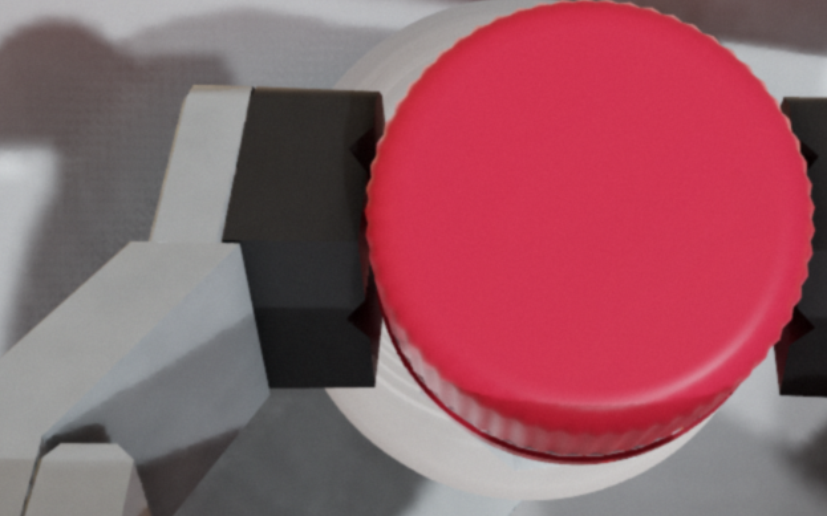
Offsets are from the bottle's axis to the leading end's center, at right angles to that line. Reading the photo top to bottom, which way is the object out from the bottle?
Toward the top
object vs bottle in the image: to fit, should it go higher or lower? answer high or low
low
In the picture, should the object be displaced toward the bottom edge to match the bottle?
Yes
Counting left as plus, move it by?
0.8 mm
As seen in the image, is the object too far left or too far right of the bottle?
Too far right
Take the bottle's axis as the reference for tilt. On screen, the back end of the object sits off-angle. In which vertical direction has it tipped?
Up
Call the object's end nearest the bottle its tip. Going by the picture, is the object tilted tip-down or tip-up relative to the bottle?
tip-down
